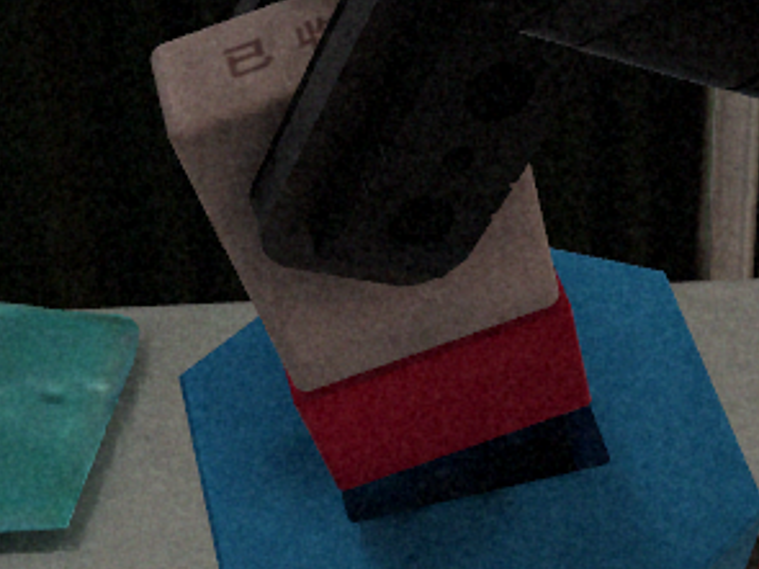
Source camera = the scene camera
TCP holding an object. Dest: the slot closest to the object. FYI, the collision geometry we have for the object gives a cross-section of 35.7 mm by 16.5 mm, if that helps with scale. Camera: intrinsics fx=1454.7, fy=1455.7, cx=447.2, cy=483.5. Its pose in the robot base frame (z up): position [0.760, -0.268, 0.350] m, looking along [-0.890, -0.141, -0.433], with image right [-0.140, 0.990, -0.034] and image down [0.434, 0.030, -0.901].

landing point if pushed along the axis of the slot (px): (450, 429)
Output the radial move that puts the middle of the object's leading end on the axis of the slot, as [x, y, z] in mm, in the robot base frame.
[1.0, 2.2, -0.9]
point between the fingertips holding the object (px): (345, 134)
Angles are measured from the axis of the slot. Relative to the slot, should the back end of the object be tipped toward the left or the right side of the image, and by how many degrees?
Toward the right side, 11.8 degrees
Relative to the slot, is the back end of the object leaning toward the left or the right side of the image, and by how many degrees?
Toward the left side, 11.8 degrees
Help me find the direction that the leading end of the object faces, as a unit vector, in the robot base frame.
[-0.54, 0.10, -0.83]
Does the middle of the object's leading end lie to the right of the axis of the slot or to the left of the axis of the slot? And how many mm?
left, 2.1 mm
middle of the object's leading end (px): (450, 402)
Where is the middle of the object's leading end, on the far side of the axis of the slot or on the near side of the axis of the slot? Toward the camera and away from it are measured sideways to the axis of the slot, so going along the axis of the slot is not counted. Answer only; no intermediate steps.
far side
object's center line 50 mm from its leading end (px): (355, 139)
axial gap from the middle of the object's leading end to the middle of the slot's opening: 6.9 mm
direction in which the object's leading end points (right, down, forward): [0.21, 0.52, 0.83]
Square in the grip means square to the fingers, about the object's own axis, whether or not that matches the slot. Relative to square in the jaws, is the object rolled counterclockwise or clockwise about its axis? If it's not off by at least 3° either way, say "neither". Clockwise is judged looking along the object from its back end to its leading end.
neither
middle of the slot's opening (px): (464, 439)
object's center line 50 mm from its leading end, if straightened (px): (450, 141)
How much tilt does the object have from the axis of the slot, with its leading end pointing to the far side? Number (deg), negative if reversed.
-1.4
